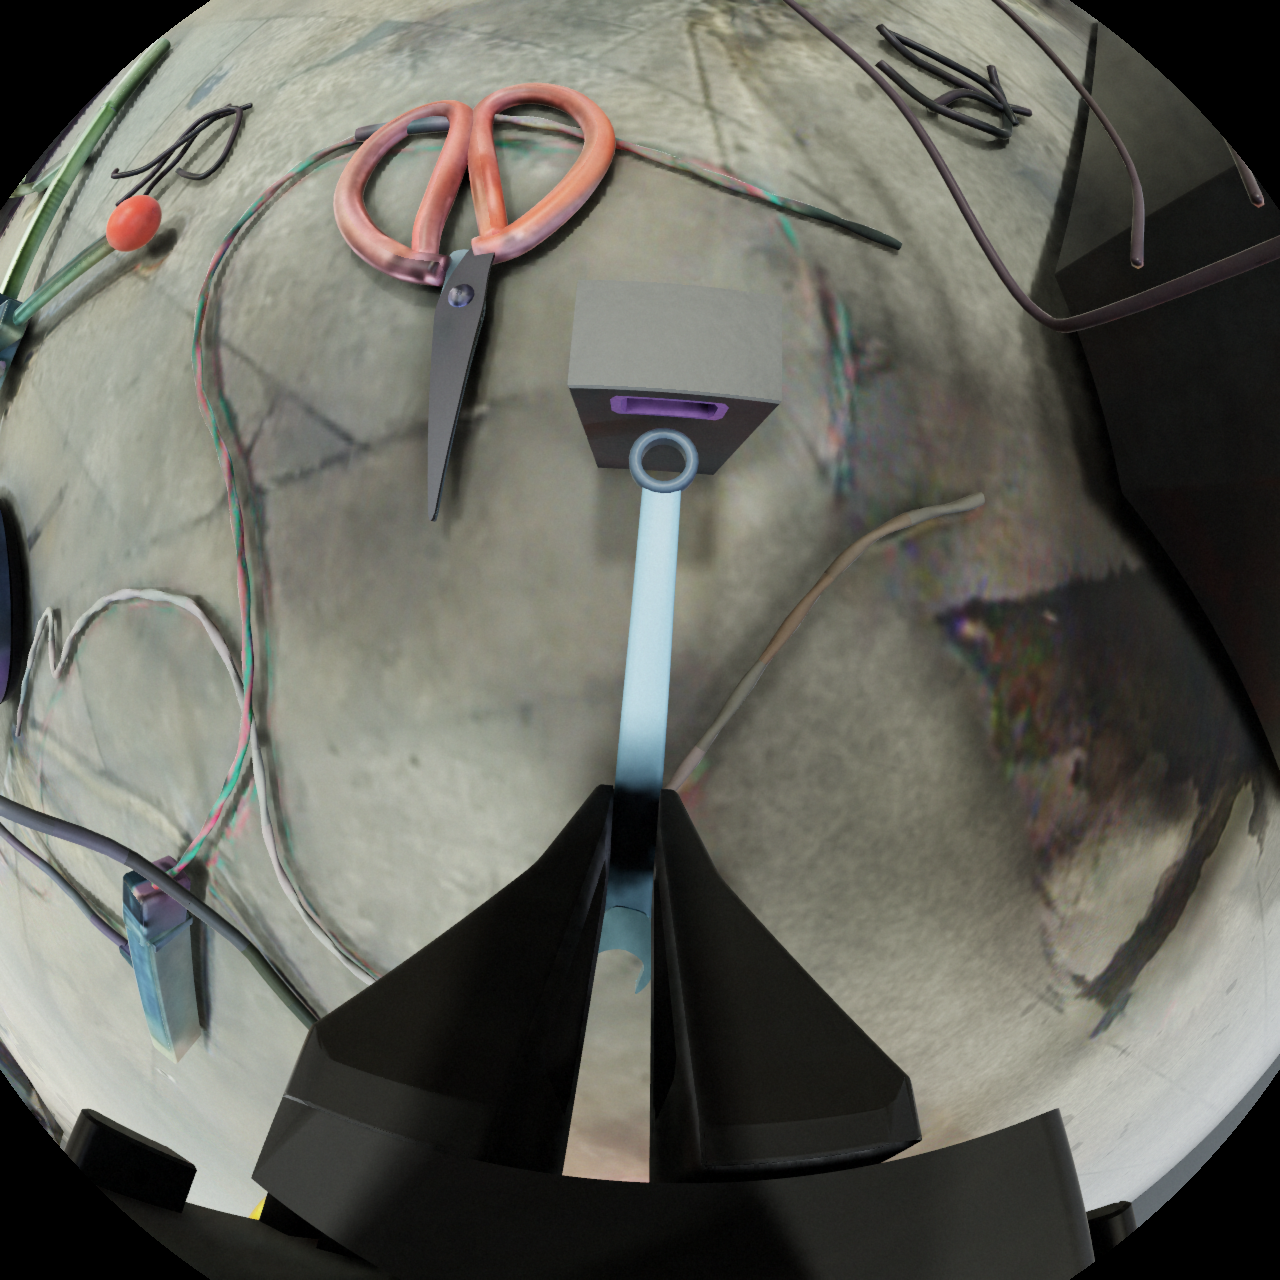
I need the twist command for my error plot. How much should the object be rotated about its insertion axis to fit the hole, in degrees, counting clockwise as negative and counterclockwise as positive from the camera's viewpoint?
-3°
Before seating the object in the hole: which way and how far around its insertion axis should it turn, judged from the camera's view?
clockwise 3°
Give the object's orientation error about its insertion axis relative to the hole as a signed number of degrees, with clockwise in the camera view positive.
-3°
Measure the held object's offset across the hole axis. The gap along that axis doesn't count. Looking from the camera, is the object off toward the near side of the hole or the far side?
Far side
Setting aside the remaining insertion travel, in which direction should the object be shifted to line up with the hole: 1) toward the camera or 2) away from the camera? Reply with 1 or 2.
1
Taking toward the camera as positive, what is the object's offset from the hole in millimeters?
-5.5 mm
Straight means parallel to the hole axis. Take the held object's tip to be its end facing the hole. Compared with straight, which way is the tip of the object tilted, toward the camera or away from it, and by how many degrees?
Away from the camera, 6°
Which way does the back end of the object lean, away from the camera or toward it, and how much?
Toward the camera, 6 degrees.
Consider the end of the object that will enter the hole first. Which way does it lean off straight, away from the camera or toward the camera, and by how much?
Away from the camera, 6°
